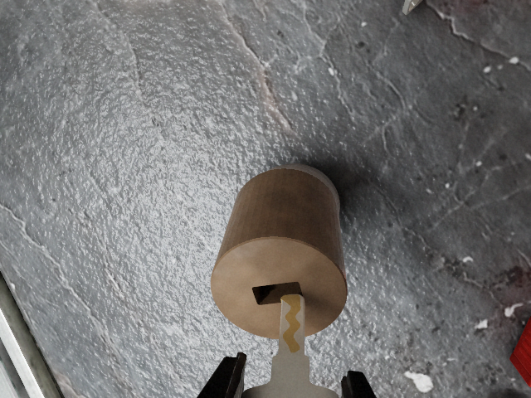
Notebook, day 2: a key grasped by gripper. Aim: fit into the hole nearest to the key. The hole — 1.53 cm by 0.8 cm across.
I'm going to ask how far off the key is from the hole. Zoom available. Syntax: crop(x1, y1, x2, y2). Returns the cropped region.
crop(210, 218, 390, 398)
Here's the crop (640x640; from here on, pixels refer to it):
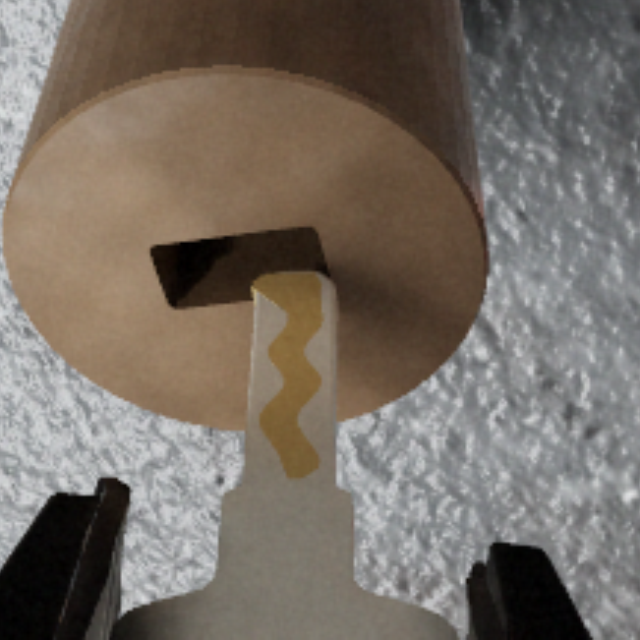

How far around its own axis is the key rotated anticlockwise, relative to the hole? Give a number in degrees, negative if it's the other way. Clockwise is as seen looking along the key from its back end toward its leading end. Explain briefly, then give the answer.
Across its leading end, its midline runs from (255, 279) to (334, 277)
Matched to the hole, that would run from (256, 283) to (333, 273)
So it's rolled about 8° clockwise
=> -8

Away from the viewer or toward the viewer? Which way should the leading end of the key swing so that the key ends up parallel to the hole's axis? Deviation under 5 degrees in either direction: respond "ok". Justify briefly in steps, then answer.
If it were straight, the key would be seen about 44° from end-on
It's seen about 44° from end-on
Its back end leans 44 - 44 = 0°
=> ok

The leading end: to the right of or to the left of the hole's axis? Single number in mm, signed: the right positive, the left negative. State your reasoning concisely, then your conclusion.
Leading end at (294, 278), hole at (240, 268)
Gap along the axis ≈ 0.9 mm
Pushed straight in, it lands at (295, 271)
Its miss has a component of 54.3 px to the right
Scale that way ≈ 11.28 px/mm
Offset = 54.3 / 11.28 = 4.8 mm
=> 4.8

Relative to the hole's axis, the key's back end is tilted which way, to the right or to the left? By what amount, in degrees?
0 degrees

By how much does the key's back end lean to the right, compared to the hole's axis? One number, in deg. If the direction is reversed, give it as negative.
0
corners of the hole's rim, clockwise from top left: (146, 245), (315, 224), (334, 291), (170, 310)
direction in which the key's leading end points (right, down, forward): [0.09, -0.50, 0.86]
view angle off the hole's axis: 44 degrees
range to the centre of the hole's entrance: 12.8 cm
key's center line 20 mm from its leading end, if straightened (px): (284, 468)
